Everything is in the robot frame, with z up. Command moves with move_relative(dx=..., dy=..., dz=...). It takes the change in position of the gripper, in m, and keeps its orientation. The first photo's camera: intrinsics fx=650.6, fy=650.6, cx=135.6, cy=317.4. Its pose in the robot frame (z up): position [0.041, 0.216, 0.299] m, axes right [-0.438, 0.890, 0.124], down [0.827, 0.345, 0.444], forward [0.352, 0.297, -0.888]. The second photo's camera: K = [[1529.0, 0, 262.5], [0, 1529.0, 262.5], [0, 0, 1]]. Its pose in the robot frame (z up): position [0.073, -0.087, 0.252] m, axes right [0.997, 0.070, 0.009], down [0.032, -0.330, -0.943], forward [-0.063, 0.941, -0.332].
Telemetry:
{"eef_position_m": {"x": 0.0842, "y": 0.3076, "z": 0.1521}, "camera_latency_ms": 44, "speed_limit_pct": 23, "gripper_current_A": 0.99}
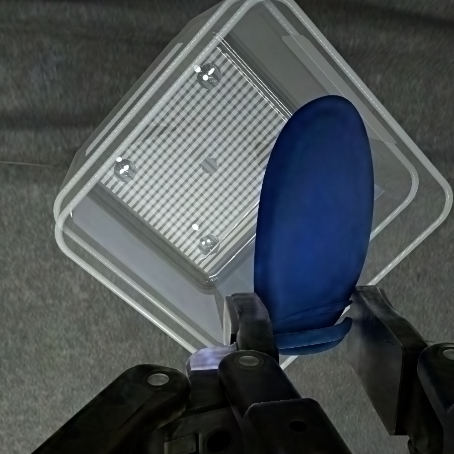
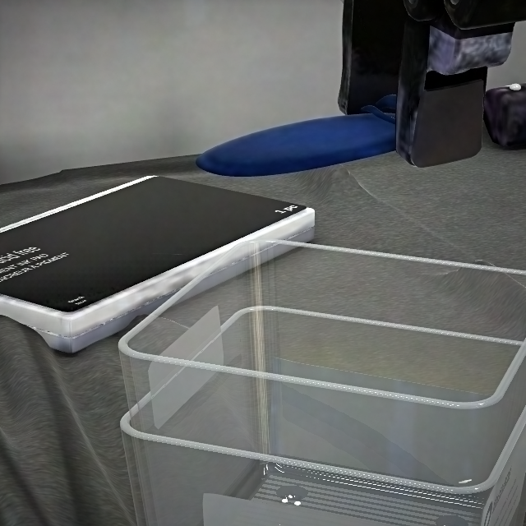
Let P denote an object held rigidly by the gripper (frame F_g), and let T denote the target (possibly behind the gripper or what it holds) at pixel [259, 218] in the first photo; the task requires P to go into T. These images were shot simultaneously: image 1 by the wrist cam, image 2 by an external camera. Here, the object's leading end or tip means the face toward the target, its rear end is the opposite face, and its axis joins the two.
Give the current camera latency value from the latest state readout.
44 ms
